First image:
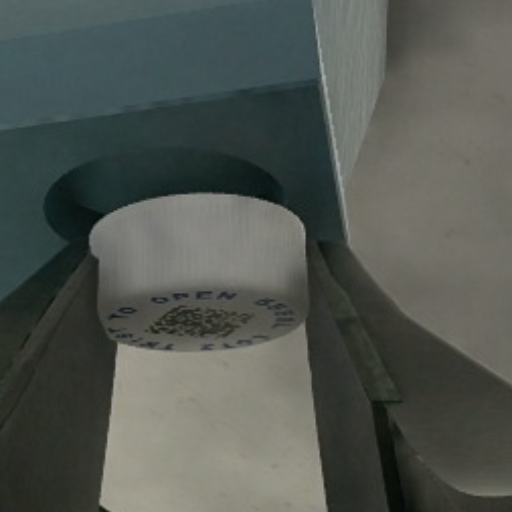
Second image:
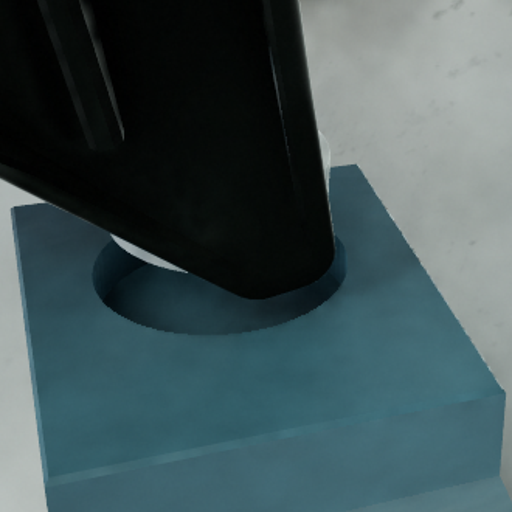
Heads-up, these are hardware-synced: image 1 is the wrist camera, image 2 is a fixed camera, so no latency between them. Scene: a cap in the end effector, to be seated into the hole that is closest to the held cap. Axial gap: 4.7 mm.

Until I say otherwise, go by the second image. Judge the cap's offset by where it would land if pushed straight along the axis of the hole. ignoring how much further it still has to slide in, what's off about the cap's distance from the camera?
it's too far
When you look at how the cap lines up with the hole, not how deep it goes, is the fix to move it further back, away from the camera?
No
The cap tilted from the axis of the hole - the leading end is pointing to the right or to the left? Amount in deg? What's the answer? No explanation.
Left, 4°
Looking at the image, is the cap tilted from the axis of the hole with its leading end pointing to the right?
No
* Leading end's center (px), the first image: (197, 237)
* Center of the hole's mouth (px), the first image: (165, 211)
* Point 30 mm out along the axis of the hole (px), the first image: (169, 417)
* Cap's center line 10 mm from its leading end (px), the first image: (199, 305)
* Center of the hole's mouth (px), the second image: (222, 263)
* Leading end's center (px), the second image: (218, 219)
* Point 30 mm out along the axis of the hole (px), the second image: (213, 64)
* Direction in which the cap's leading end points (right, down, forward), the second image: [-0.14, 0.89, 0.44]
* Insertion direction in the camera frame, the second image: [-0.07, 0.89, 0.46]
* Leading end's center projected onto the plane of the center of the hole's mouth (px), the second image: (219, 247)
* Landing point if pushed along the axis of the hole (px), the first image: (196, 208)
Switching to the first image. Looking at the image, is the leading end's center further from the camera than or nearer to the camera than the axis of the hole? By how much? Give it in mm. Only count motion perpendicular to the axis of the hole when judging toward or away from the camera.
Nearer, 0.4 mm
